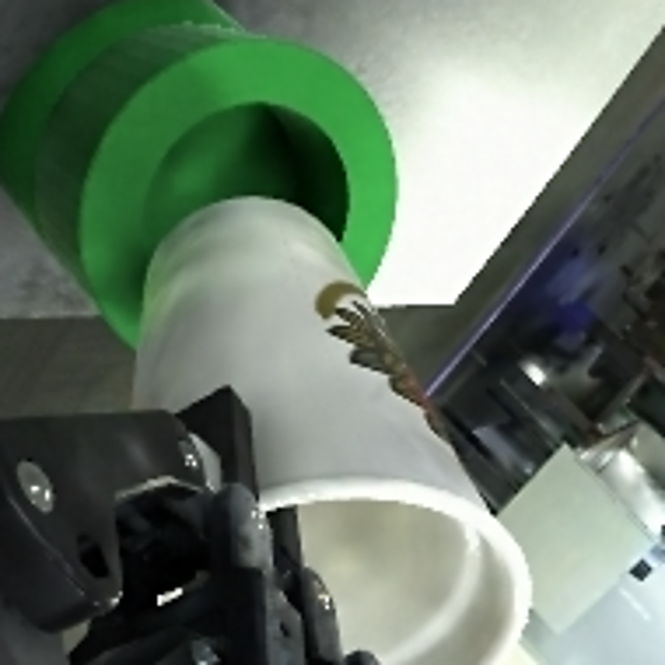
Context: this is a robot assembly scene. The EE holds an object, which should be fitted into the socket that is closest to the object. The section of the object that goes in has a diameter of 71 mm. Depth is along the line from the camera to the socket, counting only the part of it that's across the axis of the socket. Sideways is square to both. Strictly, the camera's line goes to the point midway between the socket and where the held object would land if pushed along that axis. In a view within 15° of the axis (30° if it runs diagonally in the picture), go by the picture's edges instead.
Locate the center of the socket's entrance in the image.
[250, 215]
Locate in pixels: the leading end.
[246, 285]
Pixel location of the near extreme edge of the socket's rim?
[164, 155]
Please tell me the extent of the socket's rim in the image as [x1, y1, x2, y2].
[142, 102, 348, 322]
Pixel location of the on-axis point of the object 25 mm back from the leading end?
[254, 327]
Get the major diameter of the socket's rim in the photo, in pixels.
228
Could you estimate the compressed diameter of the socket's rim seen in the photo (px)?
197
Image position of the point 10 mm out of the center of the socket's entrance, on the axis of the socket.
[263, 223]
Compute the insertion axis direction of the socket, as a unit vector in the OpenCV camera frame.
[-0.40, -0.32, 0.86]
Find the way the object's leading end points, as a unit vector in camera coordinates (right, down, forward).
[-0.08, -0.50, 0.86]
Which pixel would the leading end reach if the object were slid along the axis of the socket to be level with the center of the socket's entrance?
[230, 274]
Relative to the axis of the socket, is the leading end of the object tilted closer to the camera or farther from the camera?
farther
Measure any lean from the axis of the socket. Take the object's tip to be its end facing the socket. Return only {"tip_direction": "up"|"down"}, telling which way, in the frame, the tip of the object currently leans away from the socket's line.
{"tip_direction": "up"}
